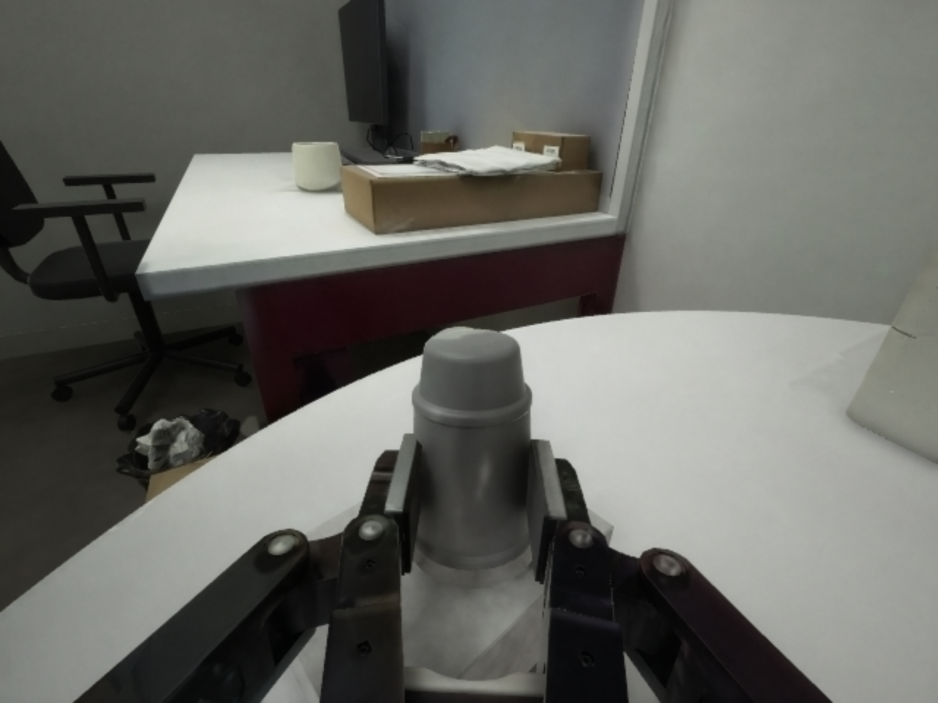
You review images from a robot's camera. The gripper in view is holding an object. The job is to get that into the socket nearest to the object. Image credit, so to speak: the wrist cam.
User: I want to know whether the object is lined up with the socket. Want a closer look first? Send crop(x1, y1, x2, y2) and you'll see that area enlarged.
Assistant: crop(210, 243, 670, 703)
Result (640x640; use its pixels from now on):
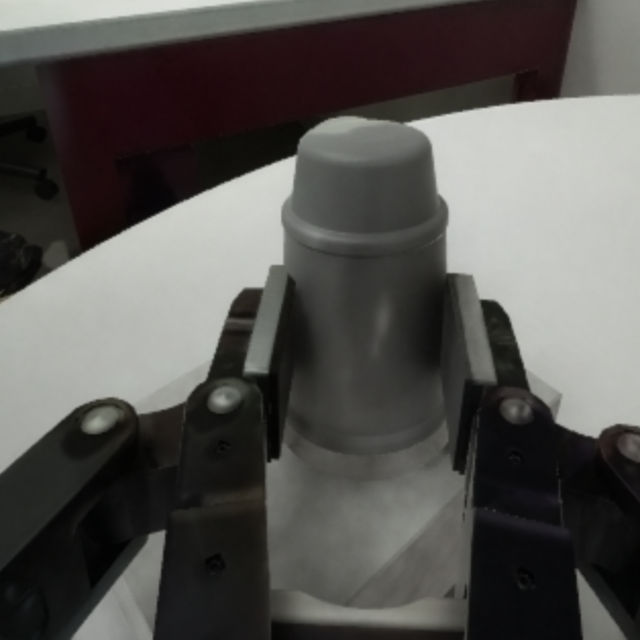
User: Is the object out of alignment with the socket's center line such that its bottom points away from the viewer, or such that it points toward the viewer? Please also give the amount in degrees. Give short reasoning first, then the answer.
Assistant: Bottom at [364, 389]
50 mm back along its center line: [367, 211]
If it were straight, that would be at [369, 229]
The difference has a component of 20.8 px away from the viewer
At about 2.61 px/mm, that's 20.8 / 2.61 = 8.0 mm
Its tail end leans asin(8.0 / 50) = 9° that way, so its bottom points toward the viewer
Answer: 9° toward
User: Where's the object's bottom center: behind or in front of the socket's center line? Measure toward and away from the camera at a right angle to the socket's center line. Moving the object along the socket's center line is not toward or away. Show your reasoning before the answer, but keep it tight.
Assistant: Bottom at [364, 389], socket at [364, 391]
Gap along the axis ≈ 5.5 mm
Pushed straight in, it lands at [364, 404]
Its miss has a component of 13.2 px toward the viewer
Scale that way ≈ 3.18 px/mm
Offset = 13.2 / 3.18 = 4.2 mm
Answer: in front
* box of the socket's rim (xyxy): [269, 323, 459, 480]
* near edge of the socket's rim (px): [362, 481]
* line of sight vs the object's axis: 49°
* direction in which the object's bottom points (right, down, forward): [-0.01, 0.94, 0.33]
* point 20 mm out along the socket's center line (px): [366, 336]
